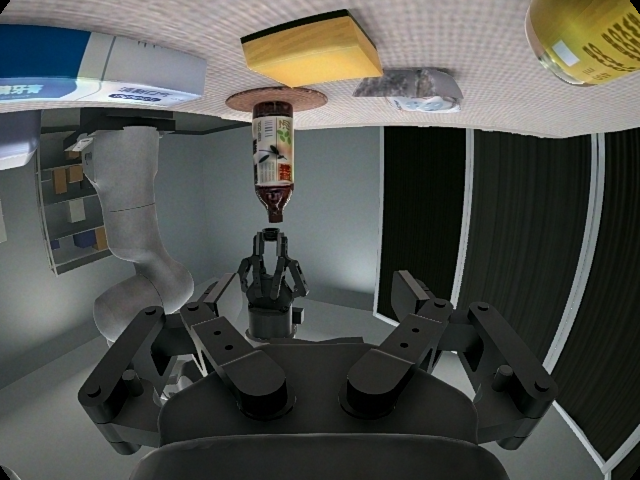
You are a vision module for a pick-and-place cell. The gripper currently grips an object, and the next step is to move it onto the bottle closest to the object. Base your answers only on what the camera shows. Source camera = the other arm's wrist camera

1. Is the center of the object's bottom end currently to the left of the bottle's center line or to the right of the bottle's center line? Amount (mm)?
Left, 8.7 mm
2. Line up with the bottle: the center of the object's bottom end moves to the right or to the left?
Right
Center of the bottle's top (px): (275, 221)
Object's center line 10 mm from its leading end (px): (271, 235)
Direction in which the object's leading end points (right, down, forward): [0.00, -0.97, -0.25]
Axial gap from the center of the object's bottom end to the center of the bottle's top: 14.3 mm
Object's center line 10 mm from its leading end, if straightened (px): (271, 235)
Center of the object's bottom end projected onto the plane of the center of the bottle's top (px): (270, 221)
